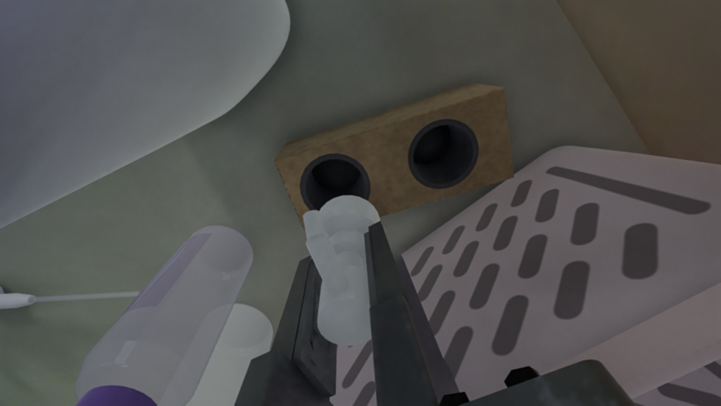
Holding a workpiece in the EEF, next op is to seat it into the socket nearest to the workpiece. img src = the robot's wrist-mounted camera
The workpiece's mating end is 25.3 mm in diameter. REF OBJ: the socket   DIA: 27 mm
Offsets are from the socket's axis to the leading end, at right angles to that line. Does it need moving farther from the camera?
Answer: No.
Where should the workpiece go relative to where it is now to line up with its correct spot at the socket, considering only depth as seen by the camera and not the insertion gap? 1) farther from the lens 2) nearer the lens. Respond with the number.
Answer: 2
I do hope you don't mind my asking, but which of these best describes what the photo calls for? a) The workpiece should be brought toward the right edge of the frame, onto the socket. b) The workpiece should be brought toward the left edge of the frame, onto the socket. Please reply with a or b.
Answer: b
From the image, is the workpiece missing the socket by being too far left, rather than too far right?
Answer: No
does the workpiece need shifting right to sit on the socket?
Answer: no
